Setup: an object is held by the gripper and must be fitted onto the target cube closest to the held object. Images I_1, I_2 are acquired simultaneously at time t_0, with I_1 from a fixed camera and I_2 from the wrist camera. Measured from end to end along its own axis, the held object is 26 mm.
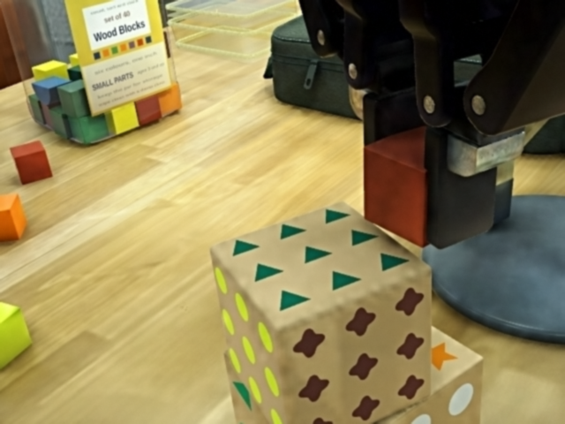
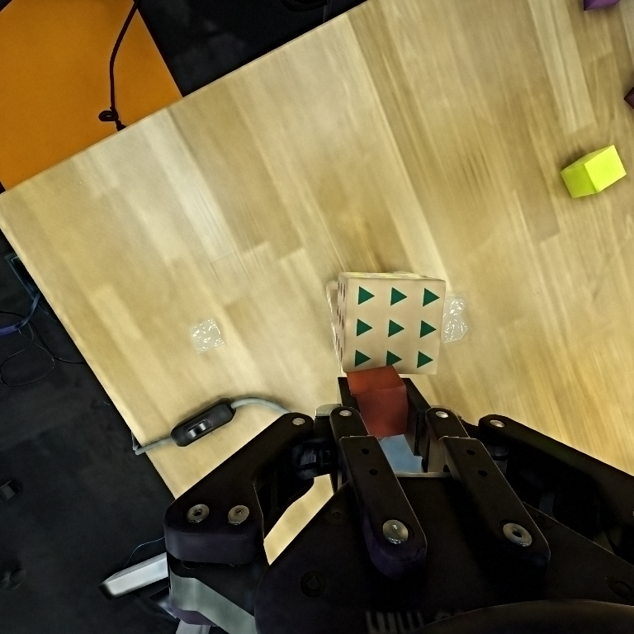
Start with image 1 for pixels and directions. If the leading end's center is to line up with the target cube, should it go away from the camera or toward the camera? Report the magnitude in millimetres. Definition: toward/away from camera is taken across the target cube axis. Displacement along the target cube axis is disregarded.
Toward, 7.3 mm
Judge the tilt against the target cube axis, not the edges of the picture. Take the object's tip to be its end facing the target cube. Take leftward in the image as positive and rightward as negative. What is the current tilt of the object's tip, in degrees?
2°
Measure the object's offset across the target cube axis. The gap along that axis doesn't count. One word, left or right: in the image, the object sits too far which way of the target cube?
right
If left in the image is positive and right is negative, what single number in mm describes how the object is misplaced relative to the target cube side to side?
-33.7 mm
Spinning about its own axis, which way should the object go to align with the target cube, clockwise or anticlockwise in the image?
It should go clockwise.
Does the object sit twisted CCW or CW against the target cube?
It sits twisted 12° CCW.
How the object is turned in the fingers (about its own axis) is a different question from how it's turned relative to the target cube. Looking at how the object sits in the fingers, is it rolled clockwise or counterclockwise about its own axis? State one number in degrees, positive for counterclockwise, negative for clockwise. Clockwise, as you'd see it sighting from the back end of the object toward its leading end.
11
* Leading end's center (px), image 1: (419, 219)
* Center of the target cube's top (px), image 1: (314, 254)
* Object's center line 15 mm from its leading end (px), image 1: (420, 177)
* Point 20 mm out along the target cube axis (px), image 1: (309, 199)
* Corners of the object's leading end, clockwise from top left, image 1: (363, 219), (415, 193), (475, 219), (422, 249)
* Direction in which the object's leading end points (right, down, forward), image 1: [0.07, 0.87, 0.49]
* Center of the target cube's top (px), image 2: (394, 328)
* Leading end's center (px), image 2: (372, 389)
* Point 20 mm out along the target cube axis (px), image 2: (404, 338)
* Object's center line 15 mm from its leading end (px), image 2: (377, 402)
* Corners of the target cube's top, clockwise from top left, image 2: (347, 278), (447, 281), (437, 375), (343, 373)
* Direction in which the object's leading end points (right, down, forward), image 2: [0.00, -0.23, 0.97]
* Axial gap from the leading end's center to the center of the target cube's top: 6.8 mm
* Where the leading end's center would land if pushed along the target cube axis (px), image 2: (370, 384)
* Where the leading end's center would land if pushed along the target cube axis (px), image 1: (419, 237)
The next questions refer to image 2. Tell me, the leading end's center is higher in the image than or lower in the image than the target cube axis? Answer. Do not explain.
Lower
